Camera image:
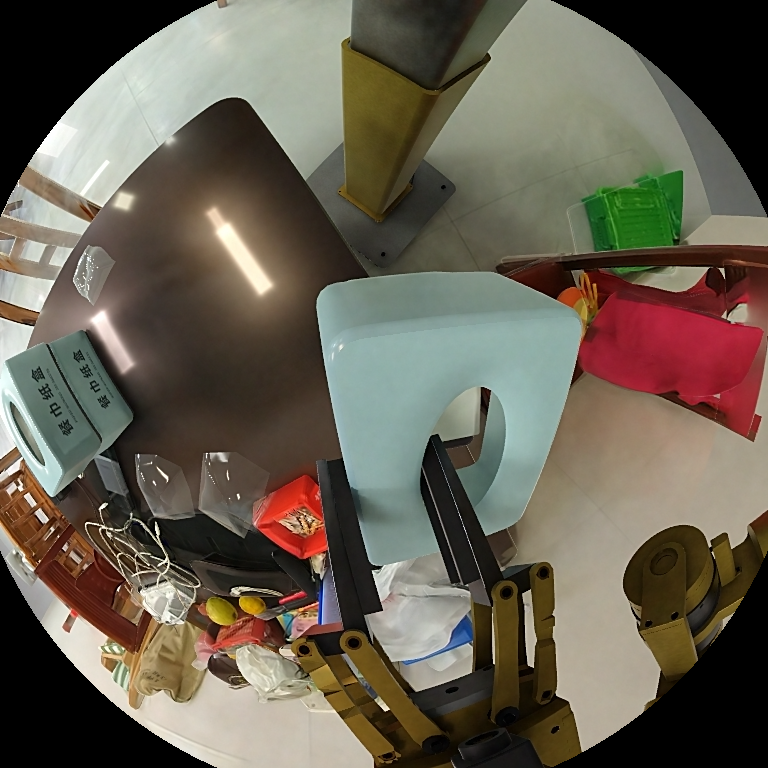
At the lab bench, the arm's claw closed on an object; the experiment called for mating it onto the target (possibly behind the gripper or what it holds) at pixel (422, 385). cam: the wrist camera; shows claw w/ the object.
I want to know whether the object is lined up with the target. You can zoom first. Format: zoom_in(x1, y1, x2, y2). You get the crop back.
zoom_in(210, 230, 560, 580)
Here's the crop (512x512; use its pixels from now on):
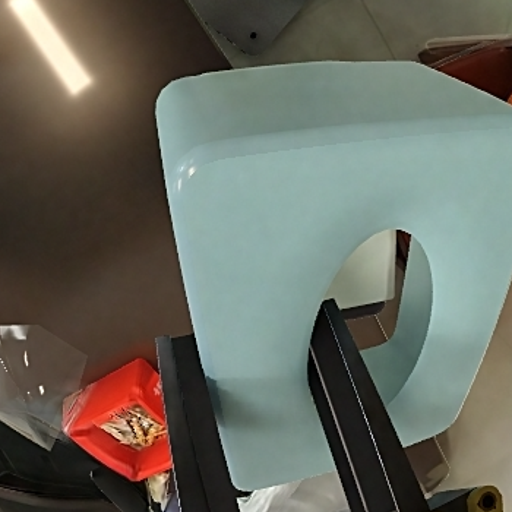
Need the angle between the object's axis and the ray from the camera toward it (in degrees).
38
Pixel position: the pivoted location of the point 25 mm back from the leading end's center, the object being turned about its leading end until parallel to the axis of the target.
(322, 271)
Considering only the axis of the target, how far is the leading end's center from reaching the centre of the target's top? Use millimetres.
19 mm
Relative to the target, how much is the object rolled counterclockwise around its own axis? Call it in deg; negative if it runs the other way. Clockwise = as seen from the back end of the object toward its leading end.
-1
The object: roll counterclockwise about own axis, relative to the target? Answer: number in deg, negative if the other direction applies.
-1
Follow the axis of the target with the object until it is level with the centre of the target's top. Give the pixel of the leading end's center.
(299, 232)
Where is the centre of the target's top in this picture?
(311, 226)
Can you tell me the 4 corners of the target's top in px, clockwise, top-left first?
(201, 135), (395, 114), (395, 300), (231, 329)
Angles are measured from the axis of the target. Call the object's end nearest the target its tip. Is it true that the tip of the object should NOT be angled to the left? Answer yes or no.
yes
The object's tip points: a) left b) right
a
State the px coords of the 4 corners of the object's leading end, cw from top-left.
(151, 81), (430, 60), (395, 342), (208, 387)
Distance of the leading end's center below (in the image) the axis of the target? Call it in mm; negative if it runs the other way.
3
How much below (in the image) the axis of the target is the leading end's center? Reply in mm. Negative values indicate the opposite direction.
3
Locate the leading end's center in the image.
(308, 247)
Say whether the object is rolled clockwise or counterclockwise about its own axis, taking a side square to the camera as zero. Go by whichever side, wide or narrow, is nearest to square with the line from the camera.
Clockwise
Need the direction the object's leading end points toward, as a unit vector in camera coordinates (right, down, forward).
[-0.22, -0.47, 0.85]
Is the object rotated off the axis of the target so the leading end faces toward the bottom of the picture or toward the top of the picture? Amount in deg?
10° up
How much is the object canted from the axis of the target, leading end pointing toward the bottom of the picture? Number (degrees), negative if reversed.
-10
